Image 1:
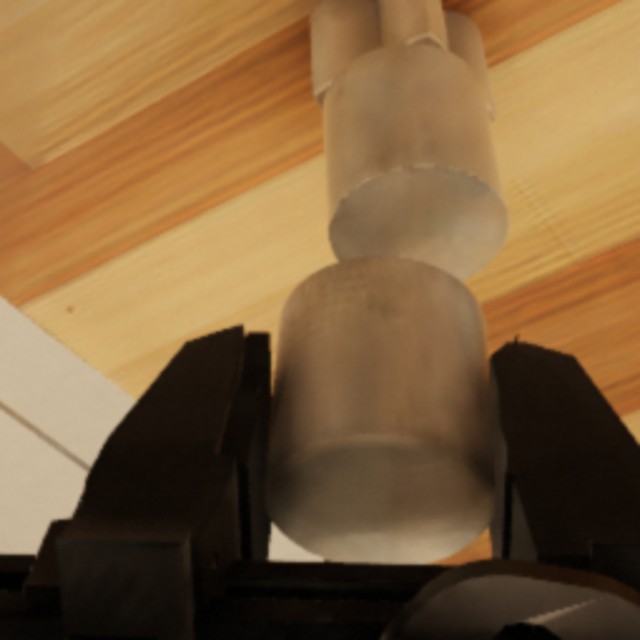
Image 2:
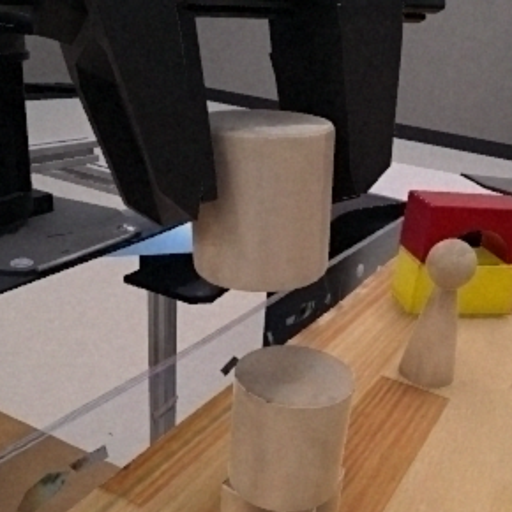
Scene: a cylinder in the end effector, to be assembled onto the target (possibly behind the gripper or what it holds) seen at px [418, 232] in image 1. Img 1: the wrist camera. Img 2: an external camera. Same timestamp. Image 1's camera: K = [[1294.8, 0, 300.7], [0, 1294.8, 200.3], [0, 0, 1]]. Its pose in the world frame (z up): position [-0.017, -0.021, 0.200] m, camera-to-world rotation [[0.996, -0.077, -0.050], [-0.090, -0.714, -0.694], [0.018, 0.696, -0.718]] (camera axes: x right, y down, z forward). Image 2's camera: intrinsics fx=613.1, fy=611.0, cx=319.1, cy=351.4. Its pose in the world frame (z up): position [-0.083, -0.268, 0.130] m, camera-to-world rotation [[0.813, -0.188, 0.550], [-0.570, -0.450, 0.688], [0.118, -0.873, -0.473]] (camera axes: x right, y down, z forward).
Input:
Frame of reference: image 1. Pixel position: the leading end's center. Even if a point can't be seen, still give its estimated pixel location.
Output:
(382, 323)
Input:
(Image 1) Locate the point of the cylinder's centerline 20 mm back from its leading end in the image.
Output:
(380, 439)
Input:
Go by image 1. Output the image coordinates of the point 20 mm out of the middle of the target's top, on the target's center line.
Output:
(429, 329)
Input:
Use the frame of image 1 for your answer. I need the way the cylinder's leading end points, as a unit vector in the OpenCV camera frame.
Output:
[0.06, -0.68, 0.73]
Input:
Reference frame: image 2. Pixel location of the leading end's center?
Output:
(261, 267)
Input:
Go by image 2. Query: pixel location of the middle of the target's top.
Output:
(295, 373)
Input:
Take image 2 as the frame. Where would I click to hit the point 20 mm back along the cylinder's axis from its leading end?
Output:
(261, 175)
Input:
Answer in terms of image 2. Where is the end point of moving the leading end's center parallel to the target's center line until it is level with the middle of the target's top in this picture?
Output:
(253, 364)
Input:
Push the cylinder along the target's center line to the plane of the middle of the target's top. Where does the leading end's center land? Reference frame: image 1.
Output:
(372, 201)
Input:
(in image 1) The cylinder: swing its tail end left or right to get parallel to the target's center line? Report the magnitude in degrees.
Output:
4 degrees right
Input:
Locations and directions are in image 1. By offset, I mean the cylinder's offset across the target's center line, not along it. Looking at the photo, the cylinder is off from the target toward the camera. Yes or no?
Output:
Yes
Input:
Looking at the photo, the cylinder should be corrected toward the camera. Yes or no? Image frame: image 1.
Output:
No
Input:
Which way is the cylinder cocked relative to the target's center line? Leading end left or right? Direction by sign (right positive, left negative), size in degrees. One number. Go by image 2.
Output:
4
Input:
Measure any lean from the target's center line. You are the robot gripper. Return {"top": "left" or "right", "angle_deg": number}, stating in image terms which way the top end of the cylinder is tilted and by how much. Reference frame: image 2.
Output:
{"top": "left", "angle_deg": 4}
